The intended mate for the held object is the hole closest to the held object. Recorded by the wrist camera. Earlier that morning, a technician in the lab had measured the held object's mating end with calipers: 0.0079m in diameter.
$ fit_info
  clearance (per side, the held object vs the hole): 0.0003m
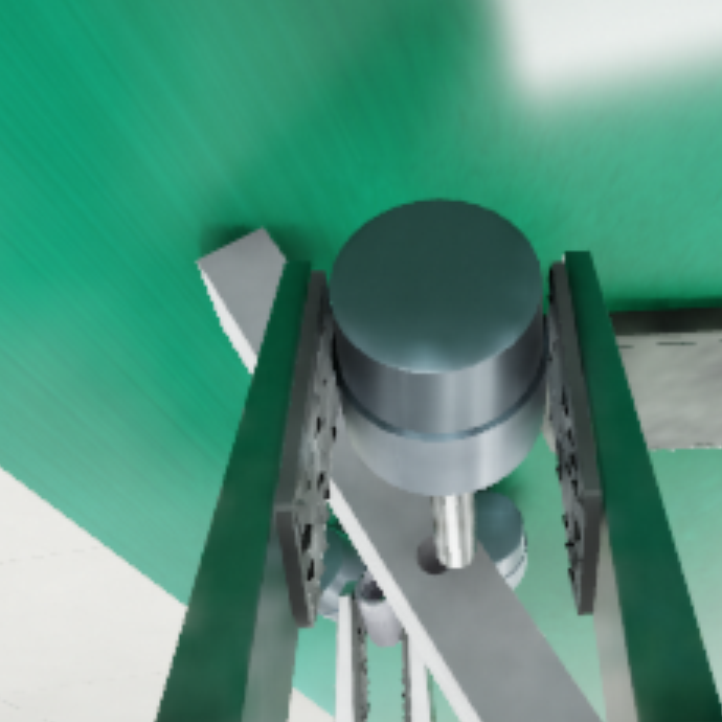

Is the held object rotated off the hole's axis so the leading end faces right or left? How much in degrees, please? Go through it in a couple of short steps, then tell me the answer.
Leading end at (456, 548)
50 mm back along its center line: (447, 427)
If it were straight, that would be at (440, 429)
The difference has a component of 6.3 px right
At about 6.08 px/mm, that's 6.3 / 6.08 = 1.0 mm
Its tail end leans asin(1.0 / 50) = 1° that way, so its leading end points left
Answer: 1° left
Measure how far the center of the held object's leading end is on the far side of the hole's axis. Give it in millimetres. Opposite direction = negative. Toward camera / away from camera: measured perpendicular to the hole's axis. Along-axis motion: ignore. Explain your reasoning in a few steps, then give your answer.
Leading end at (456, 548), hole at (436, 554)
Gap along the axis ≈ 15.0 mm
Pushed straight in, it lands at (459, 576)
Its miss has a component of 26.0 px to the near side
Scale that way ≈ 4.67 px/mm
Offset = 26.0 / 4.67 = 5.6 mm
Answer: -5.6
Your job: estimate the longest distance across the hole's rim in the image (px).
42
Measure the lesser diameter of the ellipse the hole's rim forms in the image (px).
39
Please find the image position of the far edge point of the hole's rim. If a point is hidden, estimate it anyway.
(433, 534)
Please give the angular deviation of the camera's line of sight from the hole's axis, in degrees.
22
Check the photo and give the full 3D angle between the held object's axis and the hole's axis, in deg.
1
